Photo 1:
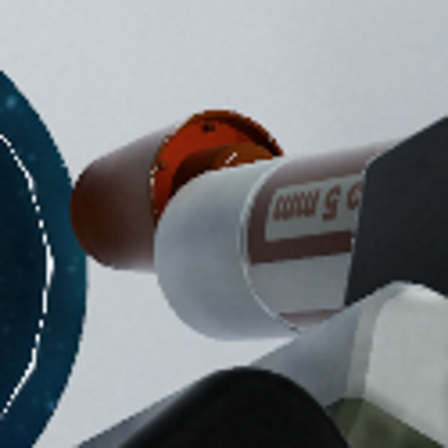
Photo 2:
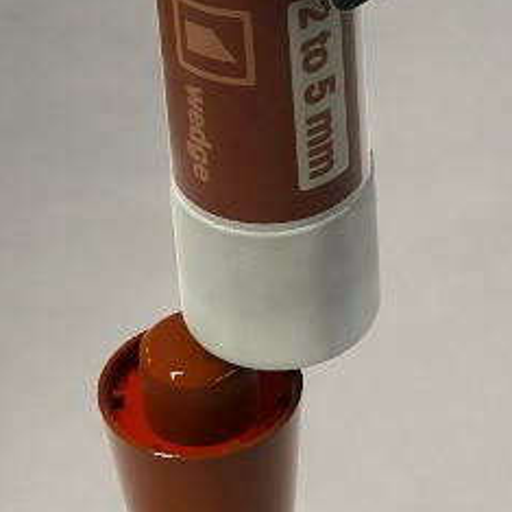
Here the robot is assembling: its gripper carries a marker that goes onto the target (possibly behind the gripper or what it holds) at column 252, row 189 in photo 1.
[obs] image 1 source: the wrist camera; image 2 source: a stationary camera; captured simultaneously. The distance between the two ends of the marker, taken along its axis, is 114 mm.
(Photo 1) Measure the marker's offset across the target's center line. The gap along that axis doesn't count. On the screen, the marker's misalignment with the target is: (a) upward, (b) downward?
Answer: (b) downward
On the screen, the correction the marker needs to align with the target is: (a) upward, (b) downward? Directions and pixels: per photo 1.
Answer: (a) upward
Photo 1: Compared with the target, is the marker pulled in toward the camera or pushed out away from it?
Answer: Pulled in
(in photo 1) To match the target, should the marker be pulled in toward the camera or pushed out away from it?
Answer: Pushed out
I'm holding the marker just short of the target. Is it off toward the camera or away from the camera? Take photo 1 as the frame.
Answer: It's off toward the camera.
